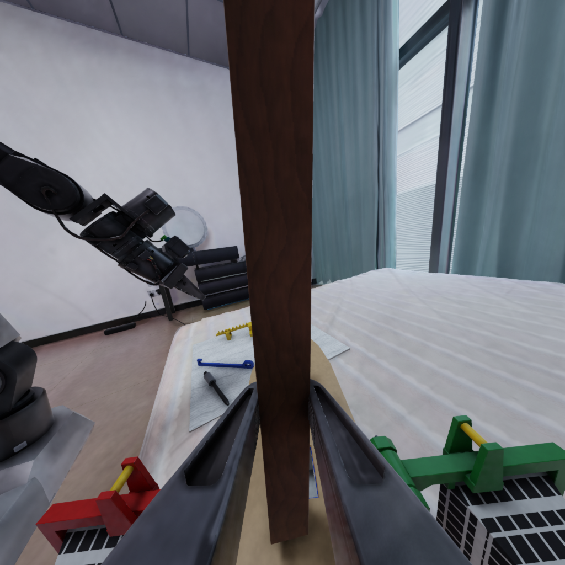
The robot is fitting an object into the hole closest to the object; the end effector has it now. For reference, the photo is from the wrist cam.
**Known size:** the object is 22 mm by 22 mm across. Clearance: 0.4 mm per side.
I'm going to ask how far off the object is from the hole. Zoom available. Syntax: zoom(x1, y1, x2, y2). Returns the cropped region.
zoom(200, 385, 380, 565)
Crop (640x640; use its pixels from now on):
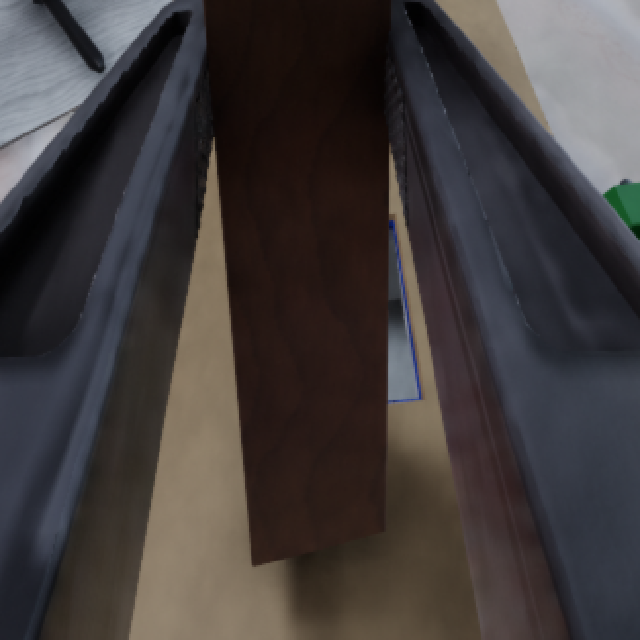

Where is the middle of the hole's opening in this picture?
(354, 302)

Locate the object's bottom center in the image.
(308, 450)

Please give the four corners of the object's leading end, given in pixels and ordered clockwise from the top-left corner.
(244, 377), (352, 352), (384, 536), (253, 571)

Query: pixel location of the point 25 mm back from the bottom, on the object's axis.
(304, 357)

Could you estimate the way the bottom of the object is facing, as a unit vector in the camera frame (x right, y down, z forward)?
[0.03, 0.97, 0.26]

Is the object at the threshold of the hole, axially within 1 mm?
No

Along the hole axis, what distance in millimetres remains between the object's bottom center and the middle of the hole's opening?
11.9 mm

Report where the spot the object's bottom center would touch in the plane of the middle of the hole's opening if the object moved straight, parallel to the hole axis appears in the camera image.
(316, 492)

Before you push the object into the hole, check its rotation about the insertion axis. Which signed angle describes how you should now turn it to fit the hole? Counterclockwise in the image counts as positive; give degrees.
-7°

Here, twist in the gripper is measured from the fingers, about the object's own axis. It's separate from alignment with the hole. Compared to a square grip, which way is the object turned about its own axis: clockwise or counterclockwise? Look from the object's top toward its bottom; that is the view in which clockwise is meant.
Counterclockwise

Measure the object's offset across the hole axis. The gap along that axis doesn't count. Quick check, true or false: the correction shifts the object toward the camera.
False

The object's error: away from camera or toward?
Toward the camera.

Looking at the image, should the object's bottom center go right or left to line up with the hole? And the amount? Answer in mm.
13.7 mm right

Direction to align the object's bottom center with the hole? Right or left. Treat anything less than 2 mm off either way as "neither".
Right

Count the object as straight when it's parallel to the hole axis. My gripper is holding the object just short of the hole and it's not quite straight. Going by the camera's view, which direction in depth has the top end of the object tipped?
Toward the camera

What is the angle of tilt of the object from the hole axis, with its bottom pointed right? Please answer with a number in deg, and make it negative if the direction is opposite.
-5

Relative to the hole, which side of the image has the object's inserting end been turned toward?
Left

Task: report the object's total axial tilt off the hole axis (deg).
6

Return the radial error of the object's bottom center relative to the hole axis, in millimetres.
27.6
